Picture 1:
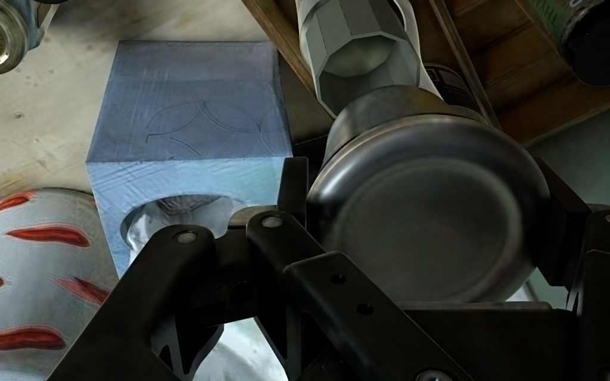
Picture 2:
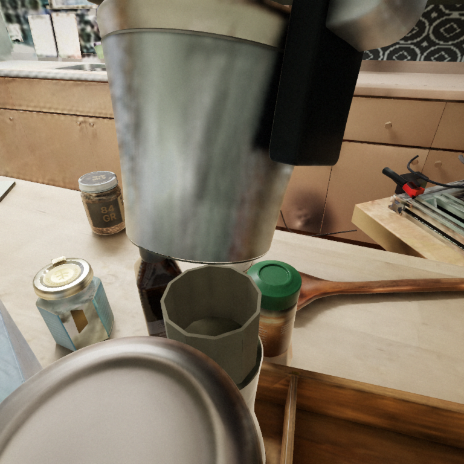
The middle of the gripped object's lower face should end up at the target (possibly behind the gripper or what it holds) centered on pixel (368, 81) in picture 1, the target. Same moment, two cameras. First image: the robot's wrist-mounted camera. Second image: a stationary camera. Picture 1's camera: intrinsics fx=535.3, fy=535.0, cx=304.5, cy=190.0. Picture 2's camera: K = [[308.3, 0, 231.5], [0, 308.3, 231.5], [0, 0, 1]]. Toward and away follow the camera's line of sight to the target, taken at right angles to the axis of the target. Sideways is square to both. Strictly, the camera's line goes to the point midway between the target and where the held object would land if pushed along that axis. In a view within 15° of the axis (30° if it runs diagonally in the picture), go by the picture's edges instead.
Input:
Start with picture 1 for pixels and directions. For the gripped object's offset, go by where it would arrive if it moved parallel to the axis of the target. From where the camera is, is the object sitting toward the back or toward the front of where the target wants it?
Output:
back
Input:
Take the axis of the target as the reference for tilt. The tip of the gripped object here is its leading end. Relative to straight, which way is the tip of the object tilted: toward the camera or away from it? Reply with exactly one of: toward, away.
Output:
away
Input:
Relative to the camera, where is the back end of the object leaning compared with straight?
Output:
Toward the camera
